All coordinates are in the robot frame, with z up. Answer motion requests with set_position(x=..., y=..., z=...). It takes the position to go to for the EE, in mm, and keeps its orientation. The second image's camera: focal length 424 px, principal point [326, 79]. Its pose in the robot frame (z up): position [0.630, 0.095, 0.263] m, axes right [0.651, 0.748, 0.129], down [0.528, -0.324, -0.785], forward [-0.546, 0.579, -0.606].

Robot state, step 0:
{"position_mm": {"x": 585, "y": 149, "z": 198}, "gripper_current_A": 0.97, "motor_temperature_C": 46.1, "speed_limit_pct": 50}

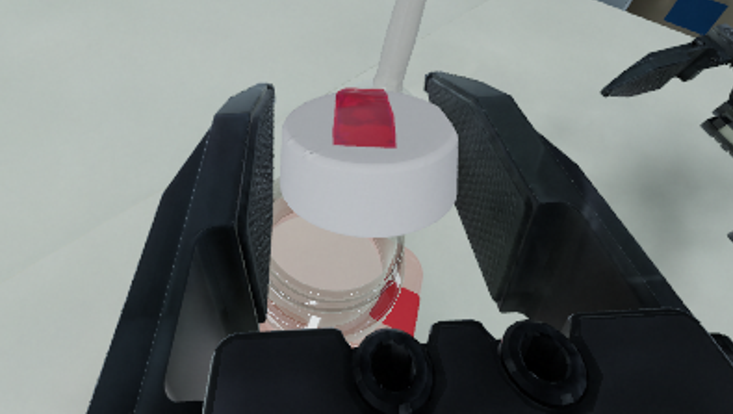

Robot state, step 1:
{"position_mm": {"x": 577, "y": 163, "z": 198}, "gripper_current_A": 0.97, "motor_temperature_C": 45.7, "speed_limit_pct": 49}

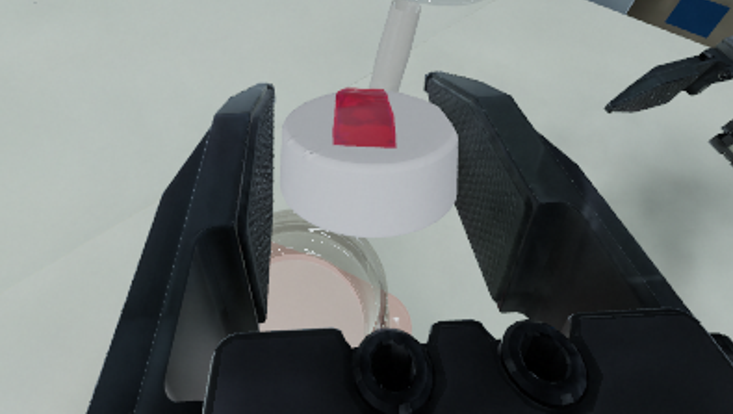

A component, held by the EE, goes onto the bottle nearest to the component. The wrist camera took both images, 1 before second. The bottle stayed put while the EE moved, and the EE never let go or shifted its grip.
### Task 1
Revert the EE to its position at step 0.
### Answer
set_position(x=585, y=149, z=198)

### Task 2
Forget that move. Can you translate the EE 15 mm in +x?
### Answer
set_position(x=592, y=163, z=198)
